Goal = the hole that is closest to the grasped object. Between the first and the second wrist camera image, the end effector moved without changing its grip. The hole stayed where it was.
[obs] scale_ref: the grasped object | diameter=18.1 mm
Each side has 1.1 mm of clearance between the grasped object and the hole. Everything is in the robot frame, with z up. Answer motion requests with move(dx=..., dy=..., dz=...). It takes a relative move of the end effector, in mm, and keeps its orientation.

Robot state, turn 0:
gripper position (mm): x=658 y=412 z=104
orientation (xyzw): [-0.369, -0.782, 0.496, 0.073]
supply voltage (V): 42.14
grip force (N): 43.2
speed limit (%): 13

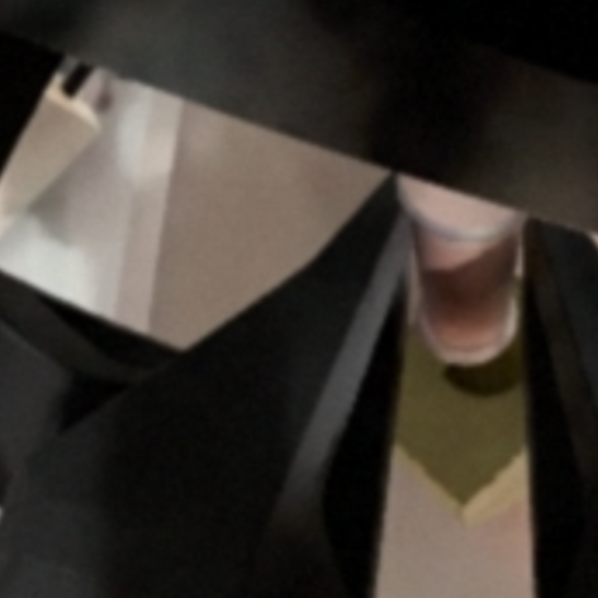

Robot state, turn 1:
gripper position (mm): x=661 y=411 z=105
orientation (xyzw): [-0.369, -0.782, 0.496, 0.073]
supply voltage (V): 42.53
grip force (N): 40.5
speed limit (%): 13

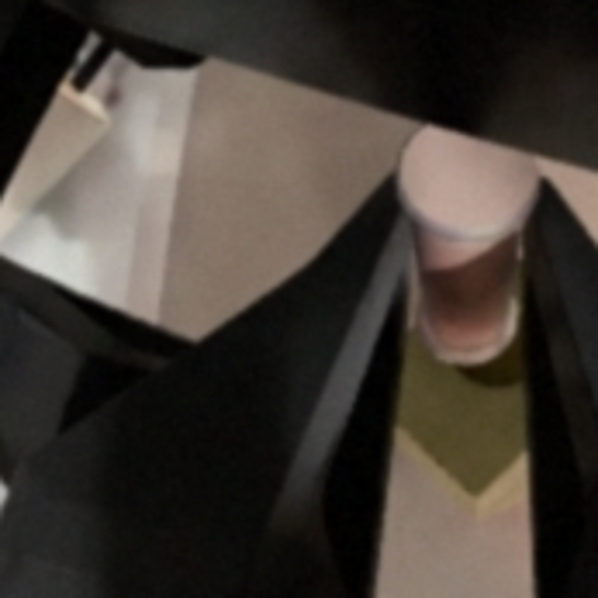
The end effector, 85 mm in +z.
move(dx=0, dy=0, dz=85)
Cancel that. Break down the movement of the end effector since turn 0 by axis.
x=3 y=-1 z=1
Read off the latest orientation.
[-0.369, -0.782, 0.496, 0.073]
